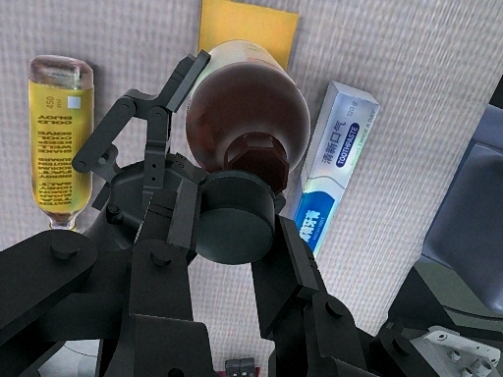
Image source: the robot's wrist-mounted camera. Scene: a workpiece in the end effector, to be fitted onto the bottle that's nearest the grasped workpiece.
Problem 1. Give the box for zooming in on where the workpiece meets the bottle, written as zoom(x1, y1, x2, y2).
zoom(160, 90, 340, 270)
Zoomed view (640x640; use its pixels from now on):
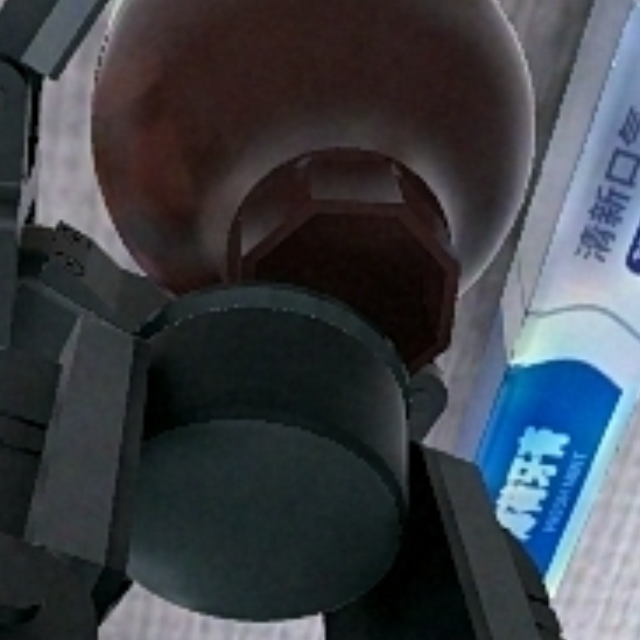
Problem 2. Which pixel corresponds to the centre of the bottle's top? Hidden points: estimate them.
[349, 302]
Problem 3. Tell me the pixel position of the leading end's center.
[263, 397]
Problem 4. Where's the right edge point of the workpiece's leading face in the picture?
[410, 391]
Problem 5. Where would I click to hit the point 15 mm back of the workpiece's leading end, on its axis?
[251, 508]
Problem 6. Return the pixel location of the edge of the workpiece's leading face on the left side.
[119, 403]
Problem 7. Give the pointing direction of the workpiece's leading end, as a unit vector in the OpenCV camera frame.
[0.04, -0.65, 0.75]
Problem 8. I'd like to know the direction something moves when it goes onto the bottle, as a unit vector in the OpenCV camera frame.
[-0.08, -0.47, 0.88]
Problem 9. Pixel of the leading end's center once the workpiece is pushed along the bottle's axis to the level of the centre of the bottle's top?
[261, 372]
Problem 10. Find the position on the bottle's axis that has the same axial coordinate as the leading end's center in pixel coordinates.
[353, 325]
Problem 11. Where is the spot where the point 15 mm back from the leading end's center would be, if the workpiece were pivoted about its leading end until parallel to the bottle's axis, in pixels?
[269, 480]
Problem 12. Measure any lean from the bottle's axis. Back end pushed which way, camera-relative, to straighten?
Toward the camera.
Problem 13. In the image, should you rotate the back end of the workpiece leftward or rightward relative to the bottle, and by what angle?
Rightward, 8°
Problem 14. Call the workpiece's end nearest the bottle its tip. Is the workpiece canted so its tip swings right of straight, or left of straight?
Right
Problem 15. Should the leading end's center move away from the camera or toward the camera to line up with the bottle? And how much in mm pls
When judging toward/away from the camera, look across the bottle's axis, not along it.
Toward, 6.7 mm
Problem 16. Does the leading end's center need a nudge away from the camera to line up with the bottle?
No
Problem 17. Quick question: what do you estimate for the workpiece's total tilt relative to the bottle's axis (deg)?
14 degrees
